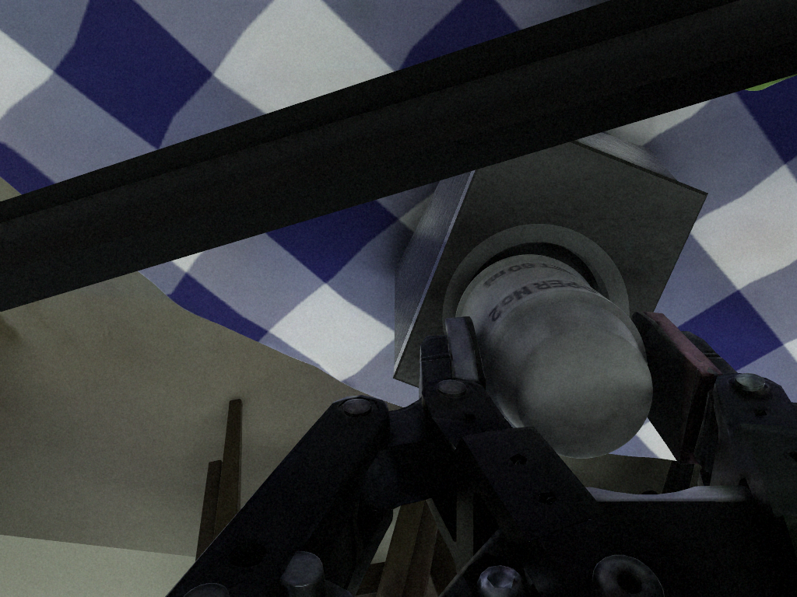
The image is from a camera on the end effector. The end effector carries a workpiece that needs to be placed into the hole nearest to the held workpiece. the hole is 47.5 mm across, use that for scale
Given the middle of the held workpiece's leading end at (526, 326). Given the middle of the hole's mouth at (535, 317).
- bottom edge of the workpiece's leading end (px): (524, 395)
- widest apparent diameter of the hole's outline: 152 px
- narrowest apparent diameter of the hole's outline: 145 px
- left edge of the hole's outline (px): (460, 316)
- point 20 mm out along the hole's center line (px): (548, 330)
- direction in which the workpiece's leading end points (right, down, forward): [0.02, -0.17, 0.99]
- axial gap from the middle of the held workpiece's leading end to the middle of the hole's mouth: 1 mm
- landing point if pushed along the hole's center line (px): (526, 325)

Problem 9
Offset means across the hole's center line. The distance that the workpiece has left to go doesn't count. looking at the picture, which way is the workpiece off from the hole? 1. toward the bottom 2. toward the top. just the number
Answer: 1

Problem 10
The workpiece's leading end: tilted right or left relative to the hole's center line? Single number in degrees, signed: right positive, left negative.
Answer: -0.2

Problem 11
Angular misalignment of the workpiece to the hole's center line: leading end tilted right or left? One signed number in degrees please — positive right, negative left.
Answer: -0.2

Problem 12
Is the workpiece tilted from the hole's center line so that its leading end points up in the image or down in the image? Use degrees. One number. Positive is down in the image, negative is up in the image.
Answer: -0.4

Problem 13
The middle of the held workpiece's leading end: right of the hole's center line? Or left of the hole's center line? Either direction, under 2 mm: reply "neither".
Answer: left
